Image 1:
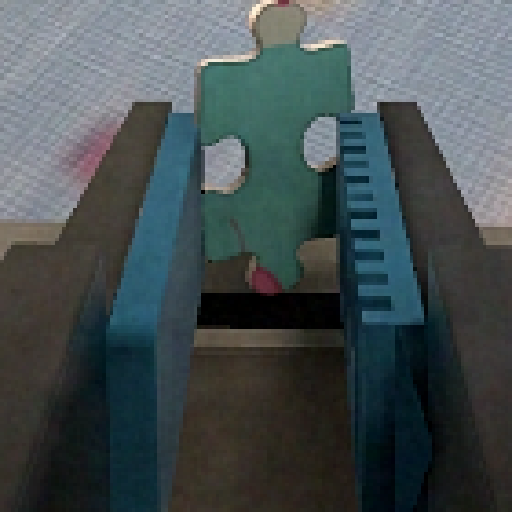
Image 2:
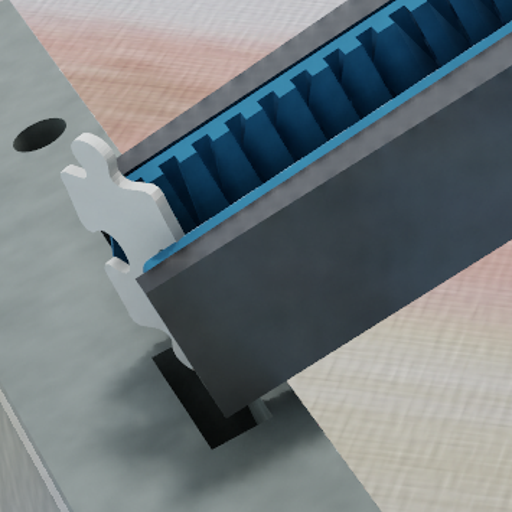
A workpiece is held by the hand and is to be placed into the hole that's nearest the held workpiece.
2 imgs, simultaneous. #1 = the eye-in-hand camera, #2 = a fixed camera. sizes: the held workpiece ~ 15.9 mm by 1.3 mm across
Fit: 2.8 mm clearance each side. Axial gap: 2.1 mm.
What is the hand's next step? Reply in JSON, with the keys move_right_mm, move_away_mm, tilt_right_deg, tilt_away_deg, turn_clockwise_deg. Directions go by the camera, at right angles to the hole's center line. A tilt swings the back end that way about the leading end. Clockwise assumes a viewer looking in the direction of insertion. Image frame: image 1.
{"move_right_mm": -0.4, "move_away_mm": 0.1, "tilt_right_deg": 0, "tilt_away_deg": 0, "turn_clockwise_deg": 25}
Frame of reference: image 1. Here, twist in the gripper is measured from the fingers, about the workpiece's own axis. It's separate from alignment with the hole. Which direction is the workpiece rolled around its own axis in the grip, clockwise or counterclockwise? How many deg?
counterclockwise, 24.6 degrees
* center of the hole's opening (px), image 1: (270, 310)
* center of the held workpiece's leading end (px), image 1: (274, 290)
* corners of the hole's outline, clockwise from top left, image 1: (162, 290), (381, 293), (385, 330), (155, 327)
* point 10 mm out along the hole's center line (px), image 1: (270, 215)
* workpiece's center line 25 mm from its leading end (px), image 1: (274, 43)
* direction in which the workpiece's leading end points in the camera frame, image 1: [0.01, 0.97, 0.25]
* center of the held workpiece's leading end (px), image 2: (202, 368)
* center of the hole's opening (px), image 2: (210, 386)
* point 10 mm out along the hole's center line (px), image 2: (173, 309)
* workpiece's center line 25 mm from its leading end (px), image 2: (105, 172)
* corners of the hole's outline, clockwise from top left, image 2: (151, 357), (209, 326), (273, 416), (211, 449)
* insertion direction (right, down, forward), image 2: [0.35, 0.79, 0.50]
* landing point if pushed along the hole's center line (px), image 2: (210, 384)
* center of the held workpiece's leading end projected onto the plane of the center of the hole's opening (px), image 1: (274, 310)
